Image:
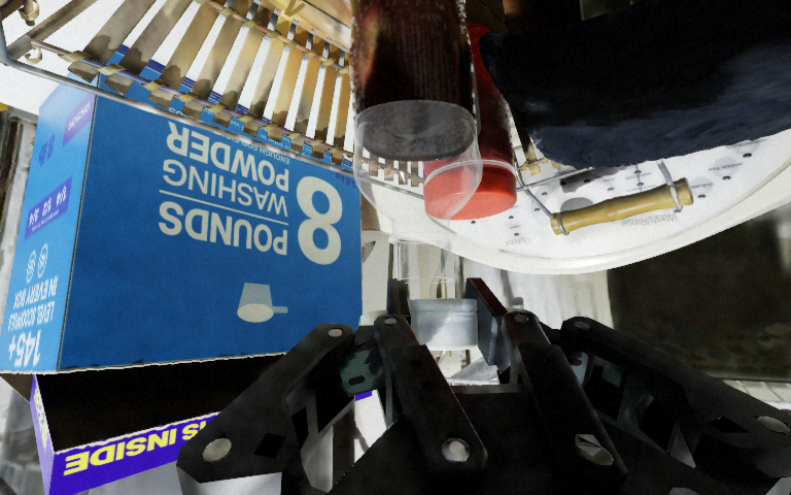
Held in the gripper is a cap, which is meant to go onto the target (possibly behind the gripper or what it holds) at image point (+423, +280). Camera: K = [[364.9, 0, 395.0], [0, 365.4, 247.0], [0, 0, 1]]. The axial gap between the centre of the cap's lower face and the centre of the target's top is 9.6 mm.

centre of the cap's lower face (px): x=439, y=300
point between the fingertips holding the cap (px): x=433, y=295
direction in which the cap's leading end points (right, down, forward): [-0.01, -0.98, 0.20]
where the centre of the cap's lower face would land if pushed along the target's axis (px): x=438, y=278
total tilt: 1°
